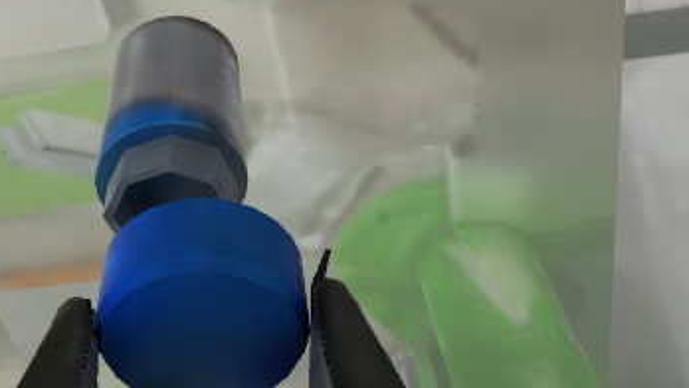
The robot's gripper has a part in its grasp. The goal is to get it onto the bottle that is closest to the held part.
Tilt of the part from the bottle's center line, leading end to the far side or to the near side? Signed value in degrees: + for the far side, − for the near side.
1
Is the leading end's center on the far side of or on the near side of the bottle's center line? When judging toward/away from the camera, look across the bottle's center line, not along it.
Near side
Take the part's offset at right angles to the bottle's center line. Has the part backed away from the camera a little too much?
No
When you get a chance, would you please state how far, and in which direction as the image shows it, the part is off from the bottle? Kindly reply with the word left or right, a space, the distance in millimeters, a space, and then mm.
right 5 mm
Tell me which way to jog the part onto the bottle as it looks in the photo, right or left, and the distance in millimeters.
Left, 5 millimeters
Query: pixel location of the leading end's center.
[202, 272]
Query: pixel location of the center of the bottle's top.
[170, 216]
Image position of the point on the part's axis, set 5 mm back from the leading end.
[202, 307]
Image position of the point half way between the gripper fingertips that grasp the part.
[204, 320]
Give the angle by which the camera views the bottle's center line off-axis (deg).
47°
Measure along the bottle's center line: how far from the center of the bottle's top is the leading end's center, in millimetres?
17 mm
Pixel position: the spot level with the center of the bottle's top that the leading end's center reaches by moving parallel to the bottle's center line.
[201, 176]
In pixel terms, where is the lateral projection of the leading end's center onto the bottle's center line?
[166, 314]
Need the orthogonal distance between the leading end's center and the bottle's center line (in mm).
9 mm
